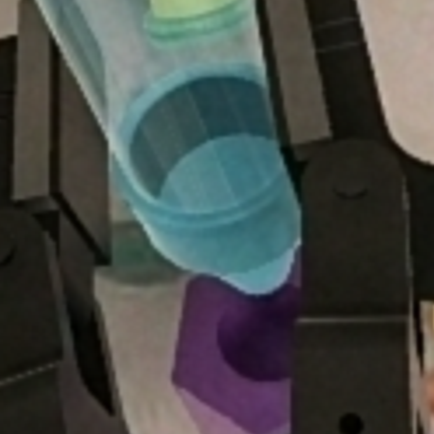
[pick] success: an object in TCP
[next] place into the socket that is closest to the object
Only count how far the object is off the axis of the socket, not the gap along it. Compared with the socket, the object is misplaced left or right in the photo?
Right
